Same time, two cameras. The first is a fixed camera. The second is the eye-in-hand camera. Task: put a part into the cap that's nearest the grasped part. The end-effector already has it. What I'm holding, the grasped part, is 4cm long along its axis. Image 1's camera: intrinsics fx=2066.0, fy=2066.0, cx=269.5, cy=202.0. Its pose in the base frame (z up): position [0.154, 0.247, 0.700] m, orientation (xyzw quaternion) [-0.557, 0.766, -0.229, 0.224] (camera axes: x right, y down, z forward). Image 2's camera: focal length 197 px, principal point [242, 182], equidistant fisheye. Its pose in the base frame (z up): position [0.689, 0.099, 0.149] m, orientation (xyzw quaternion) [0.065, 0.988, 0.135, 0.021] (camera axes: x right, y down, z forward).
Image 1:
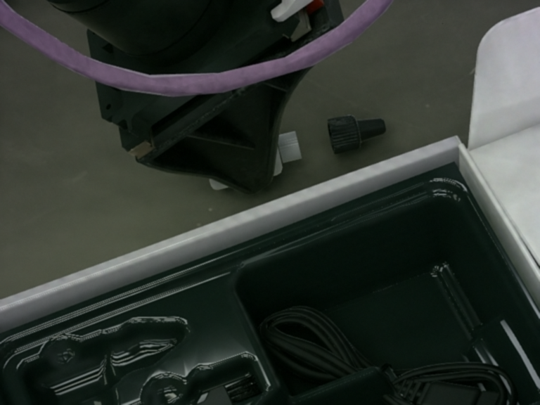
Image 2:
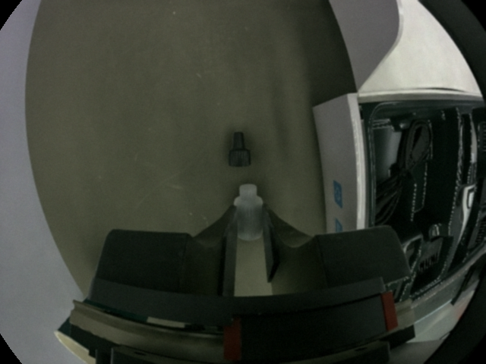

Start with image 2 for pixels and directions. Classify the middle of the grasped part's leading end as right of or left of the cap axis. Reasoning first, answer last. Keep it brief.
Leading end at [247, 186], cap at [239, 165]
Gap along the axis ≈ 14.8 mm
Pushed straight in, it lands at [247, 166]
Its miss has a component of 7.3 px right
Scale that way ≈ 1.43 px/mm
Offset = 7.3 / 1.43 = 5.1 mm
=> Right
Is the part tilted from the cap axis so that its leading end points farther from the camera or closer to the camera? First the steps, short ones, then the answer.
Leading end at [247, 186]
30 mm back along its center line: [248, 223]
If it were straight, that would be at [249, 224]
The difference has a component of 1.3 px farther from the camera
At about 0.6 px/mm, that's 1.3 / 0.6 = 2.2 mm
Its back end leans asin(2.2 / 30) = 4° that way, so its leading end points closer to the camera
=> Closer
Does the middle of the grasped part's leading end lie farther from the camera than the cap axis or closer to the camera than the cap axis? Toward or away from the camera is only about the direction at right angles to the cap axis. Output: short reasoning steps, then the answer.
Image 2: leading end at [247, 186], cap at [239, 165]
Image 1: leading end at [298, 144], cap at [330, 136]
Let g be the gap along the axis, d the offset away from image 2's camera, and s the offset to the right in image 2
s ≈ 5.1 mm
In image 2 it looks 15.7 mm out along the axis: 0.98 g - 0.18 d = 15.7
In image 1 it looks 0.5 mm across the axis (down is positive): 0.6 d + 0.8 s = 0.5
Solving: g = 14.9 mm, d = -6.0 mm
=> Closer
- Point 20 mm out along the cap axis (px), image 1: [285, 146]
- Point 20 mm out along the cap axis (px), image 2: [241, 191]
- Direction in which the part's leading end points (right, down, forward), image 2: [-0.03, -0.94, -0.33]
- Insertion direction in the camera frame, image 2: [-0.04, -0.96, -0.26]
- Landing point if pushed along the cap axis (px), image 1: [332, 137]
